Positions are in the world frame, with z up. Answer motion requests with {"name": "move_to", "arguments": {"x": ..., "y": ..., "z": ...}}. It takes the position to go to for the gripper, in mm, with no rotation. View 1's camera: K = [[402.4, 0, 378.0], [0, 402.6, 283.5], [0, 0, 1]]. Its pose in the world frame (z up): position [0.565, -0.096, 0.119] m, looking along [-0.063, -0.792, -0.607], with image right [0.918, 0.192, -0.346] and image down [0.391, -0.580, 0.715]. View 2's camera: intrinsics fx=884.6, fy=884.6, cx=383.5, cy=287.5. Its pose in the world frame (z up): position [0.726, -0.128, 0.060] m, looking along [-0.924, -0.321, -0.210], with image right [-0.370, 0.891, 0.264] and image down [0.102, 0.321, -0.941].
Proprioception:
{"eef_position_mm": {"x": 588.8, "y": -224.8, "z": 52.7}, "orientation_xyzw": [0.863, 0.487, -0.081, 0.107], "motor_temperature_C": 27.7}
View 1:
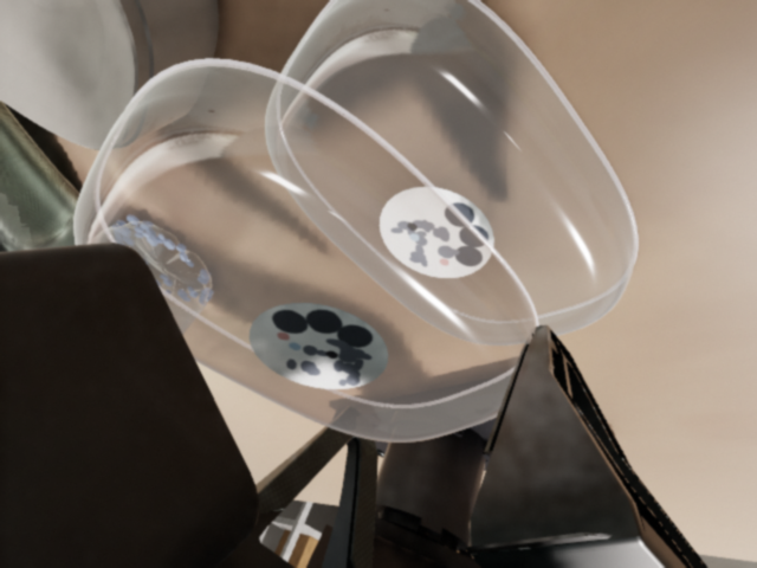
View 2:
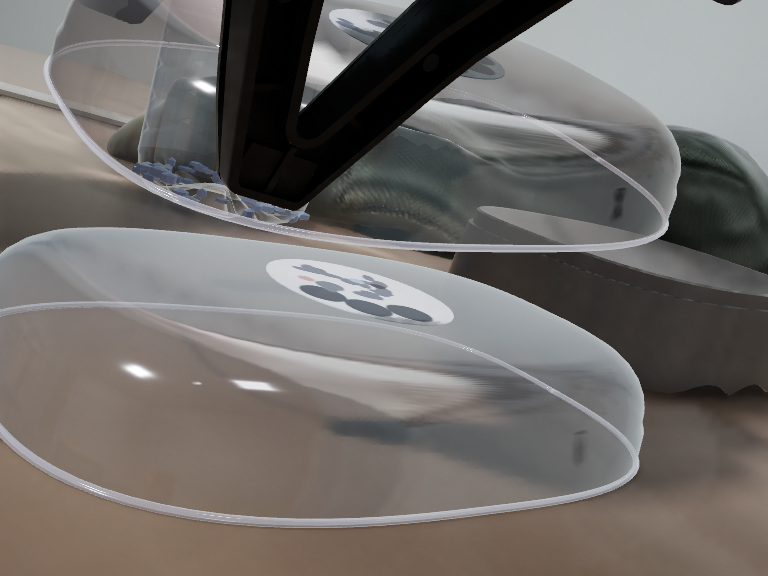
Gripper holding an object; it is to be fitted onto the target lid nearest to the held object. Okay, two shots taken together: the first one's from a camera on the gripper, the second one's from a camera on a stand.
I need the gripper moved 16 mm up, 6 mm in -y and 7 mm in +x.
{"name": "move_to", "arguments": {"x": 595.8, "y": -230.8, "z": 68.7}}
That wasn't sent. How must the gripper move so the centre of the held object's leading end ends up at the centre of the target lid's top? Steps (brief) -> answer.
Now at {"x": 588.8, "y": -224.8, "z": 52.7}
Move by {"x": 22.0, "y": 11.6, "z": -27.7}
x: 588.8 + 22.0 = 610.8
y: -224.8 + 11.6 = -213.2
z: 52.7 - 27.7 = 25.0
So: {"name": "move_to", "arguments": {"x": 610.8, "y": -213.2, "z": 25.0}}
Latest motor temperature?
27.7 C
